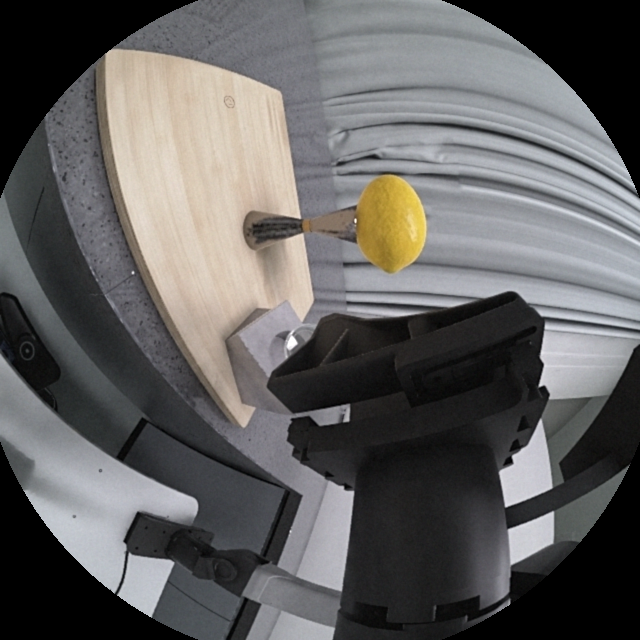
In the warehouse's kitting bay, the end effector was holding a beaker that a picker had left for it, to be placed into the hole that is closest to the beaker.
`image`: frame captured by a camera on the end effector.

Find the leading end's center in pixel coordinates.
(304, 347)
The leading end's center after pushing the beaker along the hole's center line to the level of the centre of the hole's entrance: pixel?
(288, 351)
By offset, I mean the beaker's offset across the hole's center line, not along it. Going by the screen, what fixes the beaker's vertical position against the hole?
Bring it lower
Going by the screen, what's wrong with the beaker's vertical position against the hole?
It's high
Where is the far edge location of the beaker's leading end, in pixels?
(323, 343)
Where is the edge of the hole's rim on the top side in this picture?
(284, 330)
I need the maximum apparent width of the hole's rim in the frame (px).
50 px
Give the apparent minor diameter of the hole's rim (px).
40 px
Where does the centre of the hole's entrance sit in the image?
(290, 354)
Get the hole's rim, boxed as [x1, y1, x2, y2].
[269, 330, 310, 379]
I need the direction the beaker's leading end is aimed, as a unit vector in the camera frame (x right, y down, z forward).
[-0.61, -0.04, 0.79]
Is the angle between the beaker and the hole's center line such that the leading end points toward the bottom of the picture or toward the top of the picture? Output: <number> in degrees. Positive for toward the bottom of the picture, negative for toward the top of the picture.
-16
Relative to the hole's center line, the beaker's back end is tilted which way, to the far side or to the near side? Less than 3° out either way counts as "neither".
Near side
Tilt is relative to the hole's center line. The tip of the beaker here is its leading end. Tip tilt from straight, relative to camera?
7° away from the camera.
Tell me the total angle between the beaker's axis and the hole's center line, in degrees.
18°
